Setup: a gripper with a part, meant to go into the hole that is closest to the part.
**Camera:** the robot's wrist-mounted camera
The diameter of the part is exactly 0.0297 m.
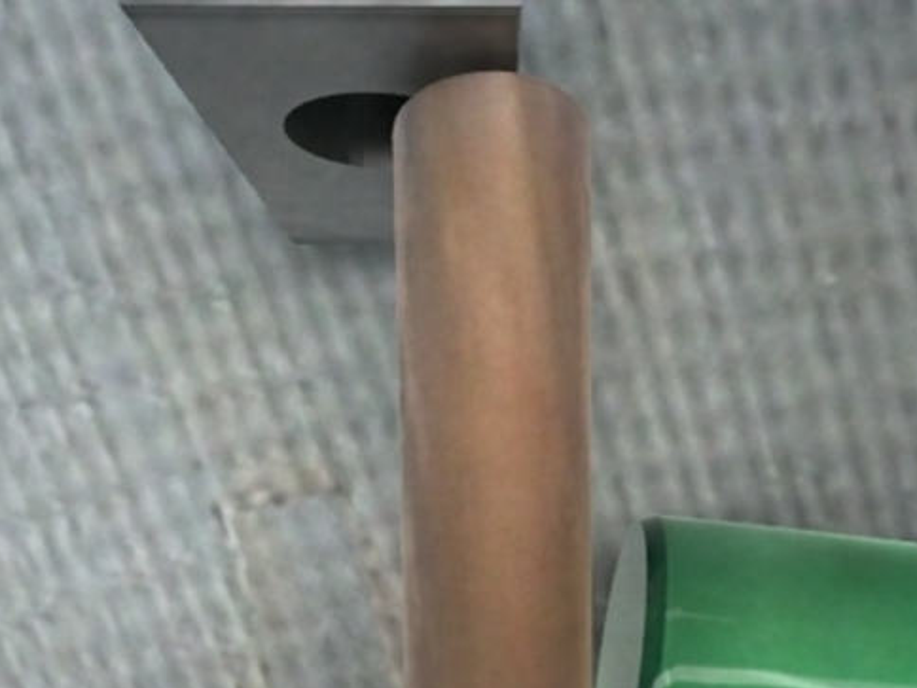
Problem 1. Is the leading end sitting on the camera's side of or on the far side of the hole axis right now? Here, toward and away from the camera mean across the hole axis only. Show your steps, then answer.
Leading end at (491, 124), hole at (379, 134)
Gap along the axis ≈ 3.1 mm
Pushed straight in, it lands at (491, 101)
Its miss has a component of 36.5 px towards the camera
Scale that way ≈ 2.73 px/mm
Offset = 36.5 / 2.73 = 13.4 mm
=> Camera's side

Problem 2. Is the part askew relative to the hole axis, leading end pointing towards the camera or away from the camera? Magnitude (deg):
Away, 7 degrees

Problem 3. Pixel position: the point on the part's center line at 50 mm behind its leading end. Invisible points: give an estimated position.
(495, 462)

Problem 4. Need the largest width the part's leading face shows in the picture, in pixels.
195 px

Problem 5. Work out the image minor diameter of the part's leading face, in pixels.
107 px

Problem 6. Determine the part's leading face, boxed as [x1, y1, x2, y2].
[393, 65, 589, 172]

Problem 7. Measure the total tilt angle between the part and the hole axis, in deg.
7 degrees
